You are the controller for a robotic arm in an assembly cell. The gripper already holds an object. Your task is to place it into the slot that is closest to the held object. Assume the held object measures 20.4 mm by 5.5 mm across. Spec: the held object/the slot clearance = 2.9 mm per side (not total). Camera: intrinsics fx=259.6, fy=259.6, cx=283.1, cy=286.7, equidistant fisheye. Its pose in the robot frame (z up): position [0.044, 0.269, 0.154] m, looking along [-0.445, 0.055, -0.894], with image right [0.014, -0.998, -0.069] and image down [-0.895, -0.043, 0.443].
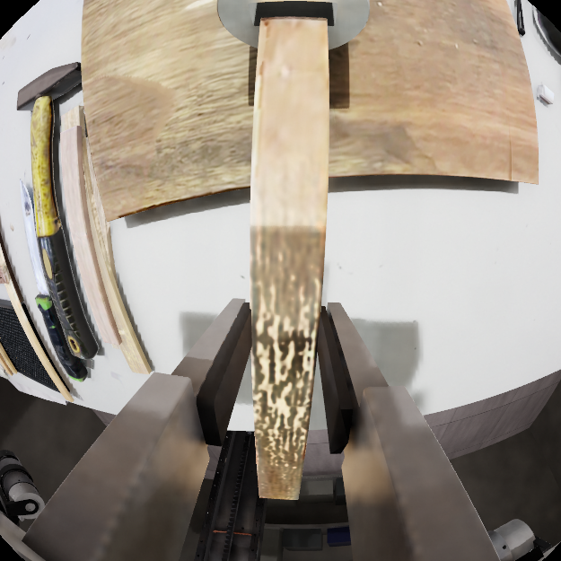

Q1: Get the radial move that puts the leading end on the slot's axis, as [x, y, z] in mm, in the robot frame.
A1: [1.0, 0.1, 3.5]
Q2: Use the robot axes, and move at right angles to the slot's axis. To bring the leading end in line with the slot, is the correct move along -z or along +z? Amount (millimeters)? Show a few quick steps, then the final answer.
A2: Move right ≈ -0.3 mm, along [-0.01, -1.00, -0.05]
Move to the far side ≈ -3.6 mm, along [-0.28, 0.05, -0.96]
z: -0.3 × -0.05 + -3.6 × -0.96 = 3.5 mm
=> 3.5 mm +z
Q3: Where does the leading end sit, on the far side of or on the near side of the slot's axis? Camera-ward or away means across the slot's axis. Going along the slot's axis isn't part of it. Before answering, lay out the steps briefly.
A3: Leading end at (293, 21), slot at (293, 13)
Gap along the axis ≈ 0.4 mm
Pushed straight in, it lands at (293, 20)
Its miss has a component of 7.3 px to the far side
Scale that way ≈ 2.05 px/mm
Offset = 7.3 / 2.05 = 3.6 mm
=> far side
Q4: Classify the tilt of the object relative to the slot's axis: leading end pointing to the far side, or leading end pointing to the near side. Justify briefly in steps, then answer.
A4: If it were straight, the object would be seen about 41° from end-on
It's seen about 47° from end-on
Its tail end leans 47 - 41 = 6° to the far side, so its leading end points to the near side
=> near side
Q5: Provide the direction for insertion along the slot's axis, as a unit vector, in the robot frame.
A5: [0.96, 0.00, -0.28]
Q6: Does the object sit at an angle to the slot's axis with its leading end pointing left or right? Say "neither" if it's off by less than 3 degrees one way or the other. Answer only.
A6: neither
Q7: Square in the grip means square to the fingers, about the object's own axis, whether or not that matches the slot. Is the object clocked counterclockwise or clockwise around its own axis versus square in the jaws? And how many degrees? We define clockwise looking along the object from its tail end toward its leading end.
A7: 1 degree counterclockwise
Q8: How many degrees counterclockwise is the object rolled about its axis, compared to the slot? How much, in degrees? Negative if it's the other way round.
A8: -1
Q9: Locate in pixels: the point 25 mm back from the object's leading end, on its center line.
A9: (292, 79)
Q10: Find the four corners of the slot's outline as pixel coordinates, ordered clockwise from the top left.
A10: (247, 3), (338, 2), (334, 26), (253, 26)
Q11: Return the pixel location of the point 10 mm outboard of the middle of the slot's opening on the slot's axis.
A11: (292, 32)
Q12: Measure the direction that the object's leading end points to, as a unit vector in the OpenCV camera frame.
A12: [0.03, -0.96, -0.28]
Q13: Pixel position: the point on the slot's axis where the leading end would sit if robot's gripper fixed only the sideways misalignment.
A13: (293, 13)
